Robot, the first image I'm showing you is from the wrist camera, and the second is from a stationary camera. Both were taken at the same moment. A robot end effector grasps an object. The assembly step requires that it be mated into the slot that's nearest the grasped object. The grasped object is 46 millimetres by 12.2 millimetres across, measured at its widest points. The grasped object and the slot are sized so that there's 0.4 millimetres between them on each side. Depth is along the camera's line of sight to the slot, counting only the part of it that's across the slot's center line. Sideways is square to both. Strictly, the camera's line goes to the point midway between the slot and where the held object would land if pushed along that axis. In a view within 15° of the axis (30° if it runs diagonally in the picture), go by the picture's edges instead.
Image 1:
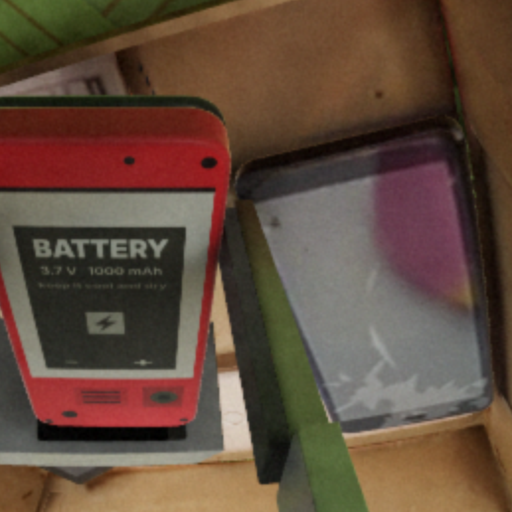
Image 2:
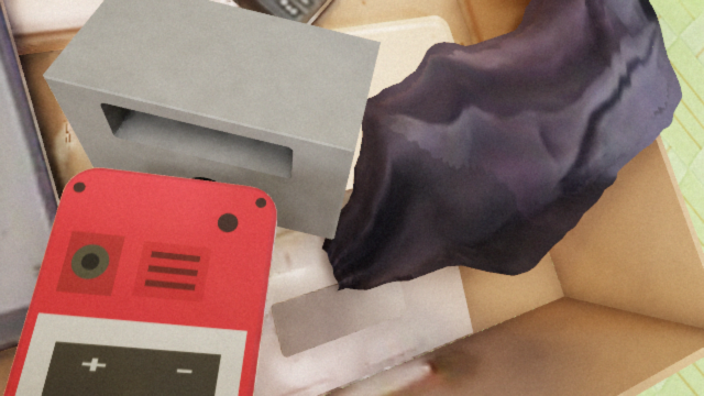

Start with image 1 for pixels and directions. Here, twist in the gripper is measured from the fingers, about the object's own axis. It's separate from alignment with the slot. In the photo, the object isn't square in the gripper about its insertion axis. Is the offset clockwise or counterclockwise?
Clockwise
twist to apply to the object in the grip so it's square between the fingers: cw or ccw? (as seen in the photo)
ccw
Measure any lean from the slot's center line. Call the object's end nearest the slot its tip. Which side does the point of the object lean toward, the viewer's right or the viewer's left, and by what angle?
The viewer's right, 8.7°
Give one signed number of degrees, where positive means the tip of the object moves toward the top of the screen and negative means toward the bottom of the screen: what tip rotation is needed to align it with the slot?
14.0
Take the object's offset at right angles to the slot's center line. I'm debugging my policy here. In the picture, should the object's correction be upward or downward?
Downward
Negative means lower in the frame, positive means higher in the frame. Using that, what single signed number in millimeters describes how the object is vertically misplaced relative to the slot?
+1.7 mm
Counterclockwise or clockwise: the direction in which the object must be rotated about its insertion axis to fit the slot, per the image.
counterclockwise
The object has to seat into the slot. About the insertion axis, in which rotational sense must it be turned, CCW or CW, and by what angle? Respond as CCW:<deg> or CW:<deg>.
CCW:3.1
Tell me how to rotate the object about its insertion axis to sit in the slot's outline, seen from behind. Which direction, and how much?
Counterclockwise, 3.1 degrees
